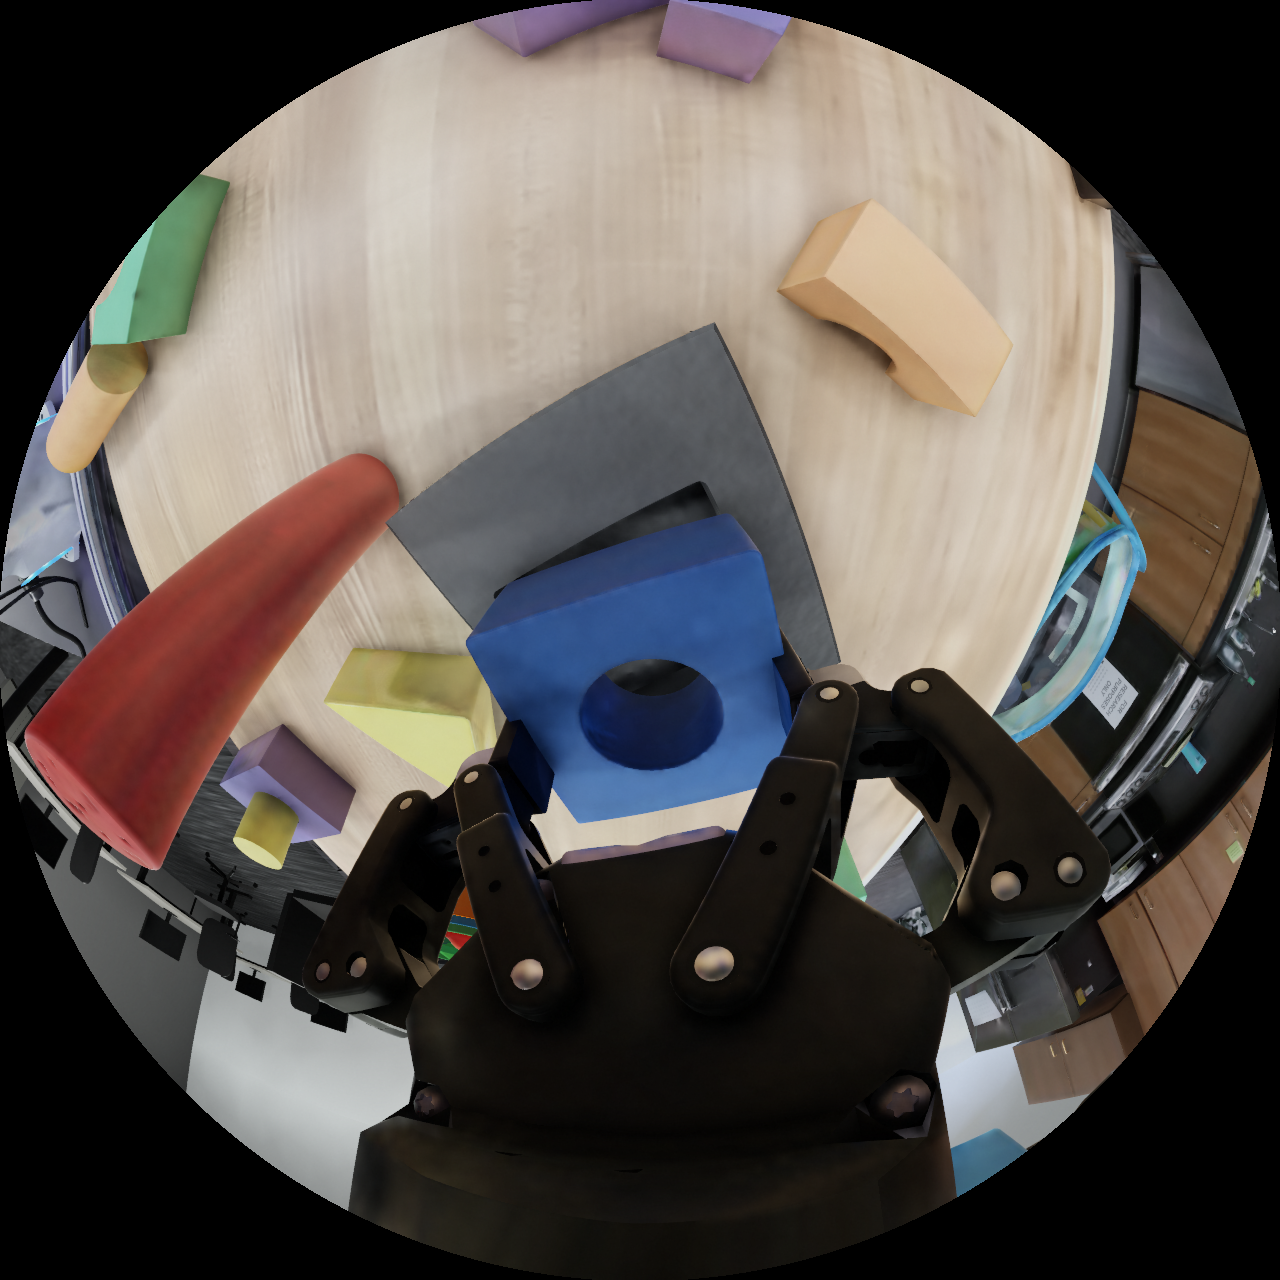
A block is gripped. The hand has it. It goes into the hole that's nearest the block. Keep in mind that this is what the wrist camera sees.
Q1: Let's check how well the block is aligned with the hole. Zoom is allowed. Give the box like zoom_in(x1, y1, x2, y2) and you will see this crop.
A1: zoom_in(360, 380, 880, 900)
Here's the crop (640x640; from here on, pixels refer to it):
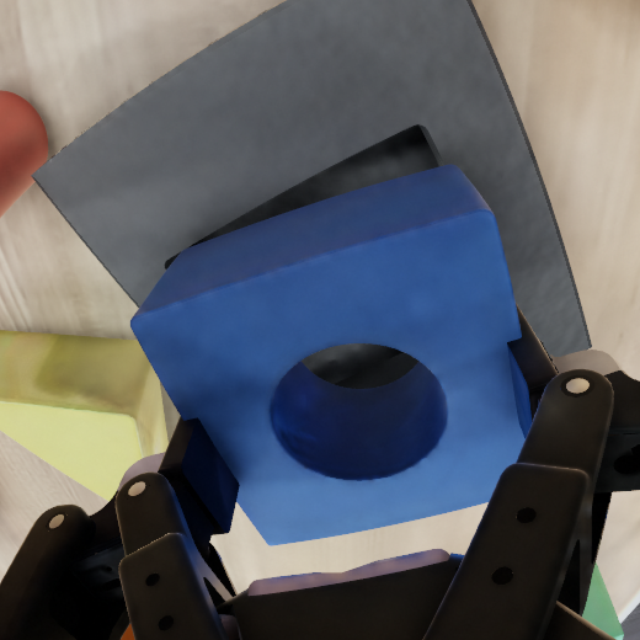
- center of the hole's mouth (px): (354, 304)
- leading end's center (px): (358, 330)
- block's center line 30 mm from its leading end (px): (358, 397)
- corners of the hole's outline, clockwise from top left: (159, 263), (424, 118), (520, 340), (305, 436)
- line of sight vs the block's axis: 30°
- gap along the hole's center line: 10.1 mm
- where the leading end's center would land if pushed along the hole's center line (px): (354, 310)
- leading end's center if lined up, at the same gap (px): (358, 325)
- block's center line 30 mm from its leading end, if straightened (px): (371, 407)
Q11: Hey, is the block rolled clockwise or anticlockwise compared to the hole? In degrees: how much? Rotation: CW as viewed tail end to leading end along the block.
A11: clockwise, 9°
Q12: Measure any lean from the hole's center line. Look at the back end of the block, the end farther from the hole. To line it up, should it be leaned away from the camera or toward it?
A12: Away
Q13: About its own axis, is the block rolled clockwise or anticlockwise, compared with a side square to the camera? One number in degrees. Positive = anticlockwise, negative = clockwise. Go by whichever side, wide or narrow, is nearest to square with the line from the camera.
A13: 18
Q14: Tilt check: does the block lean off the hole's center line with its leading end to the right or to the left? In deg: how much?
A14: right, 5°
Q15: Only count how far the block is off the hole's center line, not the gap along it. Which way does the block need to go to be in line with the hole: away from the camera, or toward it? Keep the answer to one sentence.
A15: It needs to go toward the camera.
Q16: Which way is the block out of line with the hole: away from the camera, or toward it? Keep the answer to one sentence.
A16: It is out of line away from the camera.
